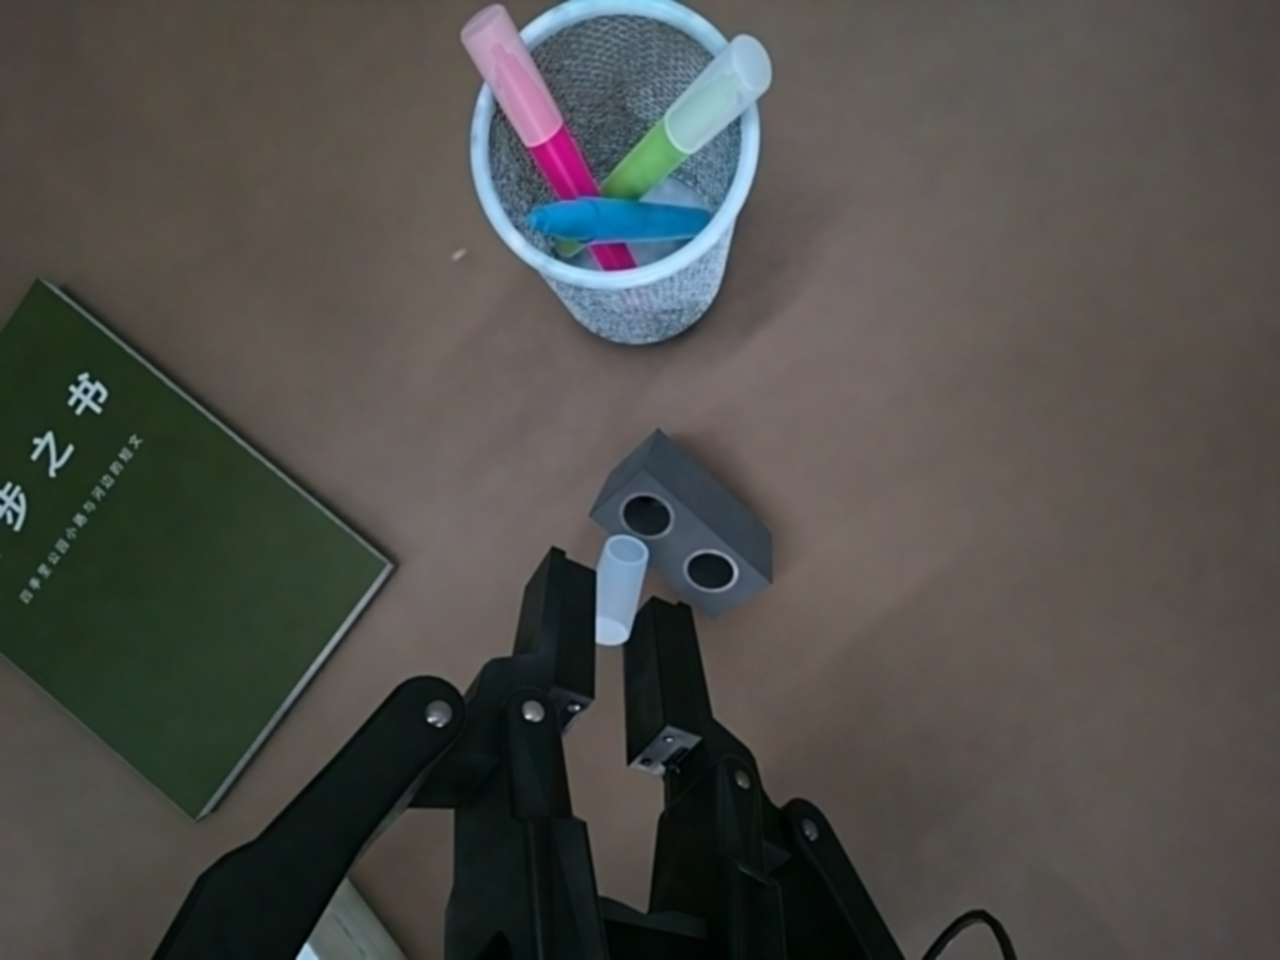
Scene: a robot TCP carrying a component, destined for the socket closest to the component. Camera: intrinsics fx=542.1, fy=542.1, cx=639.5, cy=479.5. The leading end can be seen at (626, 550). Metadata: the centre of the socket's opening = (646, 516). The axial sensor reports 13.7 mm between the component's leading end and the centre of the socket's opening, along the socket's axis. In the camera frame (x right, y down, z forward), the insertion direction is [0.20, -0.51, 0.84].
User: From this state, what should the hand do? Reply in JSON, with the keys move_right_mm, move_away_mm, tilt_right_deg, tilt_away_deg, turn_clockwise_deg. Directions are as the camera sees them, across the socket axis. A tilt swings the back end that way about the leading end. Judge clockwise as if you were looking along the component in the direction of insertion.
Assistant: {"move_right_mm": 2.8, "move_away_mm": -6.6, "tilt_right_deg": -3, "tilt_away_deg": -10, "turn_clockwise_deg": 0}
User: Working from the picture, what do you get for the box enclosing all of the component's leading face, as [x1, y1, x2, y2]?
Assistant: [604, 535, 648, 565]
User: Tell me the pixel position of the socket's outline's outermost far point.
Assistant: (640, 534)
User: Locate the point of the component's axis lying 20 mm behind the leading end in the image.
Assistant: (613, 597)
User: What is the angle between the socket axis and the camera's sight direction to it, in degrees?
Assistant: 36
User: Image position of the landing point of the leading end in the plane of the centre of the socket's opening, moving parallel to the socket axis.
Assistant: (634, 527)
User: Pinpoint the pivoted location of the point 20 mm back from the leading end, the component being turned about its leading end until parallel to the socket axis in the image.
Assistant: (612, 590)
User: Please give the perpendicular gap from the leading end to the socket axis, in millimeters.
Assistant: 7
